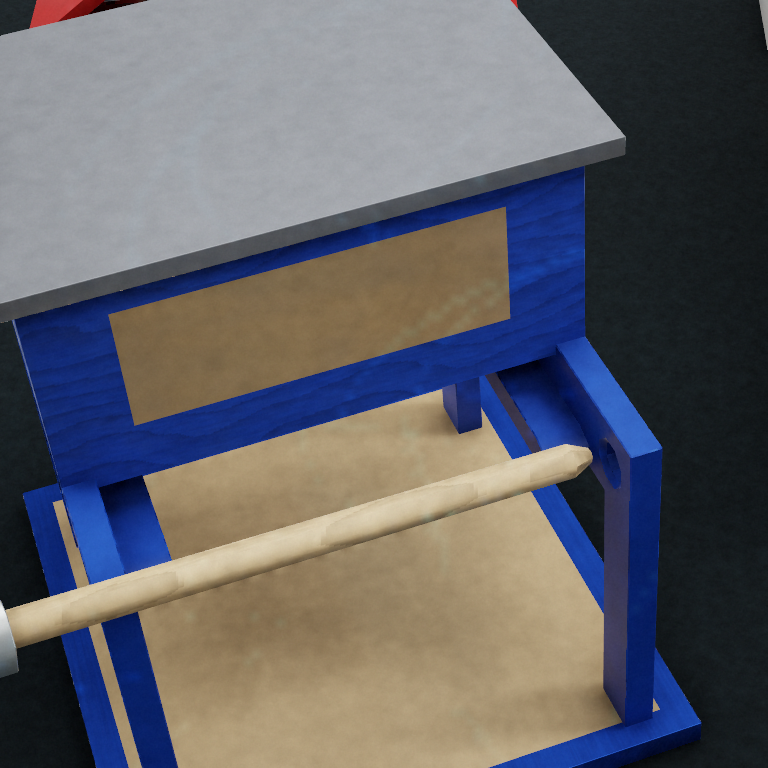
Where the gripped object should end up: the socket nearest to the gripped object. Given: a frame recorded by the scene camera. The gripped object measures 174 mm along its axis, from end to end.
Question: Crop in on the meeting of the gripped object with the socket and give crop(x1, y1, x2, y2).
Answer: crop(440, 360, 650, 570)
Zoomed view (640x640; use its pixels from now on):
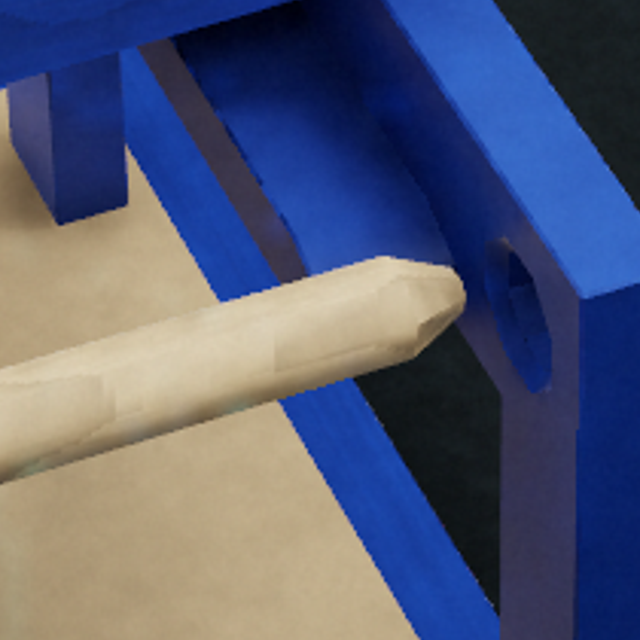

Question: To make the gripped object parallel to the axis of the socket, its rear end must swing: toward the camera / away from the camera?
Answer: away

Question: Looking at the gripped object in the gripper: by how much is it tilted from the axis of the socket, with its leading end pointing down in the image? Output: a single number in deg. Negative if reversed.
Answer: 0

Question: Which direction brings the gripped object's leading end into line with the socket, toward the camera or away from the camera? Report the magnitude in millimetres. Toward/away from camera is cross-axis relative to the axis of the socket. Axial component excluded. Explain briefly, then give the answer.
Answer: Leading end at (455, 289), socket at (519, 314)
Gap along the axis ≈ 3.2 mm
Pushed straight in, it lands at (493, 277)
Its miss has a component of 13.5 px away from the camera
Scale that way ≈ 3.9 px/mm
Offset = 13.5 / 3.9 = 3.5 mm
Final answer: 3.5 mm toward

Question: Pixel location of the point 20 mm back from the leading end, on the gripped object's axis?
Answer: (227, 358)

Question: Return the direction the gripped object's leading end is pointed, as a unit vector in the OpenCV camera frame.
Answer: [0.89, -0.24, 0.38]

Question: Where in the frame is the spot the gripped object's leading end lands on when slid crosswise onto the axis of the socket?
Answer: (481, 326)

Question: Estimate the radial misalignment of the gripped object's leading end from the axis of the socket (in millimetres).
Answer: 4.7
